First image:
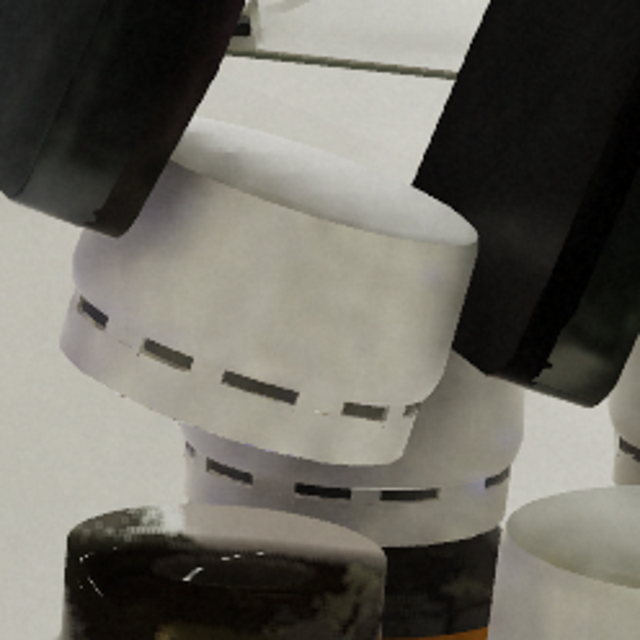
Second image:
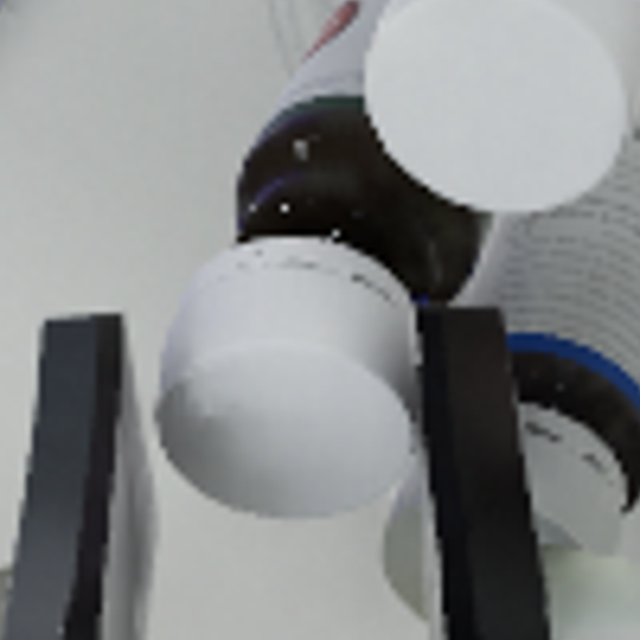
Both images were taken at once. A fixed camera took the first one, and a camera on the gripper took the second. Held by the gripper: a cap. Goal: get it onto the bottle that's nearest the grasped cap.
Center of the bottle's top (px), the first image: (226, 548)
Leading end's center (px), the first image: (230, 397)
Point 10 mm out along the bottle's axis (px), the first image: (238, 377)
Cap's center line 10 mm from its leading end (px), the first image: (284, 233)
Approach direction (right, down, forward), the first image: [-0.07, 0.98, 0.18]
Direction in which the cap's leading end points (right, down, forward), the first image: [-0.31, 0.94, 0.15]
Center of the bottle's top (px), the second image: (323, 287)
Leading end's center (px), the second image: (297, 325)
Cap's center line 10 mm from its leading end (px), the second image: (288, 407)
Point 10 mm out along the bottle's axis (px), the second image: (288, 357)
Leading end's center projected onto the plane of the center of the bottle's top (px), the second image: (326, 268)
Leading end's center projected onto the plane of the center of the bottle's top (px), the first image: (220, 537)
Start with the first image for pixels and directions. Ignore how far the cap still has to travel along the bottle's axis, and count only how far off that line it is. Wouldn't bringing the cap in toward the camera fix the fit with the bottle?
Yes
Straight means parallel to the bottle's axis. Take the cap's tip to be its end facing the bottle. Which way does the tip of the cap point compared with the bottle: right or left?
Left
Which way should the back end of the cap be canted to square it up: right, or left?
It should be canted left.
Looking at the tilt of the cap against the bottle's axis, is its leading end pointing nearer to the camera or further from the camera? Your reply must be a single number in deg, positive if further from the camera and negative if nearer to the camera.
-1.4
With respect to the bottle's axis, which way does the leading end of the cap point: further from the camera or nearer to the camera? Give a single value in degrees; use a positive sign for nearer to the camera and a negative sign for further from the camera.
1.4
